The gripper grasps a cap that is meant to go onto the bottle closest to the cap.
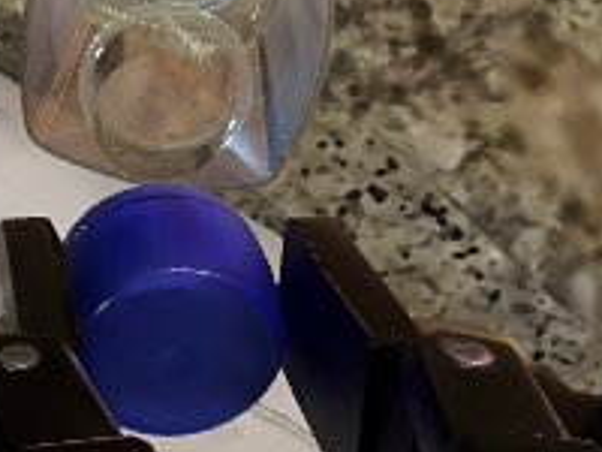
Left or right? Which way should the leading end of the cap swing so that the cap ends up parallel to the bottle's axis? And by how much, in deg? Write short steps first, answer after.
Leading end at (155, 267)
20 mm back along its center line: (176, 353)
If it were straight, that would be at (147, 330)
The difference has a component of 31.9 px right
At about 7.66 px/mm, that's 31.9 / 7.66 = 4.2 mm
Its tail end leans asin(4.2 / 20) = 12° that way, so its leading end points left
So: right, 12°
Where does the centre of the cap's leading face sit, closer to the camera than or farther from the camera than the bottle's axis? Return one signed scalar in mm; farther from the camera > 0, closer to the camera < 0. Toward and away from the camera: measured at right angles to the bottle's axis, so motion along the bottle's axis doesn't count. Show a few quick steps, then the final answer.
Leading end at (155, 267), bottle at (159, 119)
Gap along the axis ≈ 37.0 mm
Pushed straight on, it lands at (166, 178)
Its miss has a component of 58.0 px farther from the camera
Scale that way ≈ 5.47 px/mm
Offset = 58.0 / 5.47 = 10.6 mm
So: 10.6
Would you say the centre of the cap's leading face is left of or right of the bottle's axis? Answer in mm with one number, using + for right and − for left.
2.5
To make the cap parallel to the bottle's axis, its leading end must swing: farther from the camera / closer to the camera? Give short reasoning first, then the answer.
Leading end at (155, 267)
20 mm back along its center line: (176, 353)
If it were straight, that would be at (147, 330)
The difference has a component of 19.8 px farther from the camera
At about 6.67 px/mm, that's 19.8 / 6.67 = 3.0 mm
Its tail end leans asin(3.0 / 20) = 9° that way, so its leading end points closer to the camera
So: farther
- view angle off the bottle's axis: 18°
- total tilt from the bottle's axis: 15°
